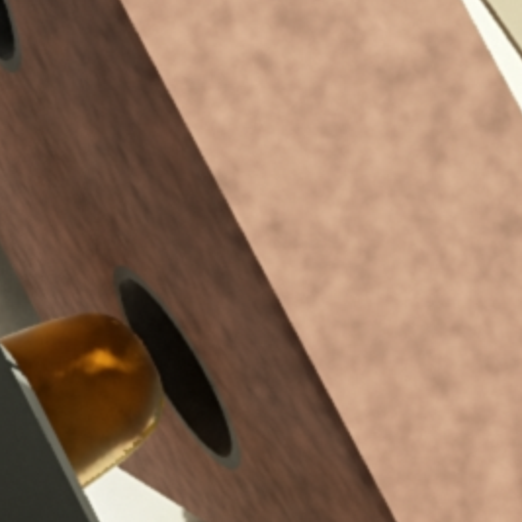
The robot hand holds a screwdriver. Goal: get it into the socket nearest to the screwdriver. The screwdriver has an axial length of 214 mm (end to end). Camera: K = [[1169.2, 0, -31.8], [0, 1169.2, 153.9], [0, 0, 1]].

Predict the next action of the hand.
Move the screwdriver 0.28 cm toward the bottom of the picture and 0.76 cm toward the viewer. Then guide it straight in.
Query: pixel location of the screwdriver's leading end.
(146, 357)
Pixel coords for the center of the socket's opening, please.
(173, 366)
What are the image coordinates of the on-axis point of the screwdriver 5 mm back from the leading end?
(114, 374)
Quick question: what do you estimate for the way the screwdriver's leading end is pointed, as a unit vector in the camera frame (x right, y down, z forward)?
[0.88, -0.44, 0.14]
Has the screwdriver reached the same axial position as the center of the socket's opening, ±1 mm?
yes
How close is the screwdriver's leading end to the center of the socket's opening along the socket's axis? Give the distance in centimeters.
0.08 cm
